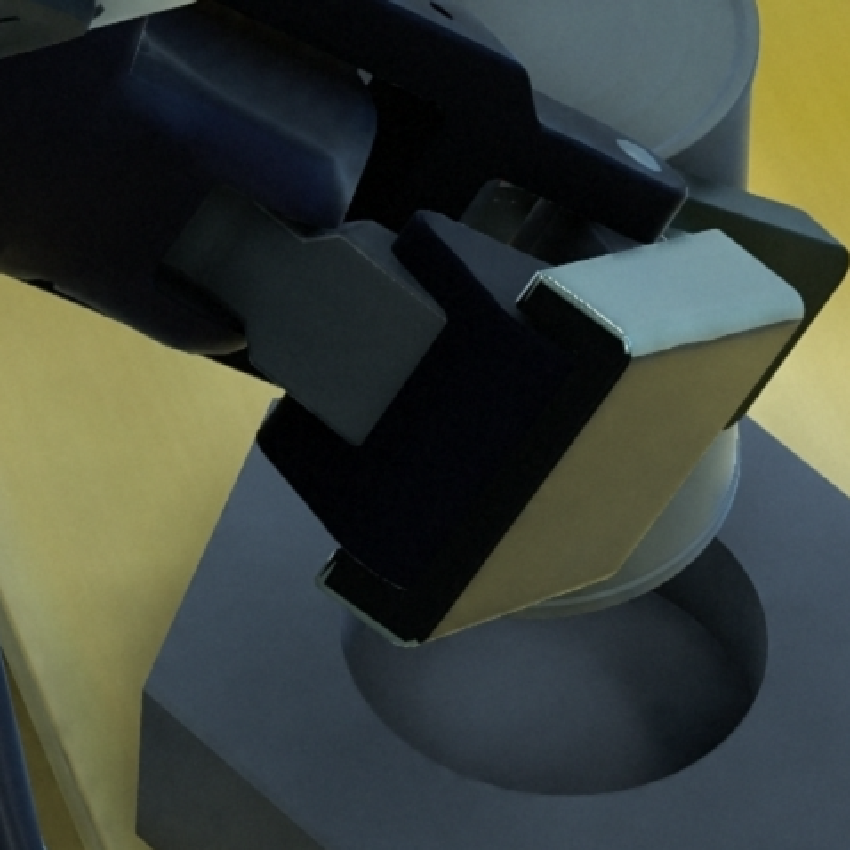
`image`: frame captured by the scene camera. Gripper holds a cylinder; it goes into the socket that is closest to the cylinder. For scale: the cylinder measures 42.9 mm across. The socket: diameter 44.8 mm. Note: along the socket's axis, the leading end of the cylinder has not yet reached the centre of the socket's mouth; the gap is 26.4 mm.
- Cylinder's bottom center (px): (528, 458)
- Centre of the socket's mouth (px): (554, 630)
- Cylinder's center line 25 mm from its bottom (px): (530, 289)
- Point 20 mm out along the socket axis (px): (569, 501)
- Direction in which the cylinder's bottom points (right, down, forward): [-0.02, 0.66, 0.75]
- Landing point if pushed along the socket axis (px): (509, 629)
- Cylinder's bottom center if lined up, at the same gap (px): (574, 458)
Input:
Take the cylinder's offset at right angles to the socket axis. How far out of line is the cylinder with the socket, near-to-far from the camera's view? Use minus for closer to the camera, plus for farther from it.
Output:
-0.6 mm
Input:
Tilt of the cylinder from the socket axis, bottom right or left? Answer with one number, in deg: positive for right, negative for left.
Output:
4
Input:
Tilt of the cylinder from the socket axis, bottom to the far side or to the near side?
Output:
Far side
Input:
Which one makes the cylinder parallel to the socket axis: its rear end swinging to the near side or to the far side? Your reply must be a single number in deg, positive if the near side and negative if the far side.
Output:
-2
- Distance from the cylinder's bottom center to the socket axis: 4.7 mm
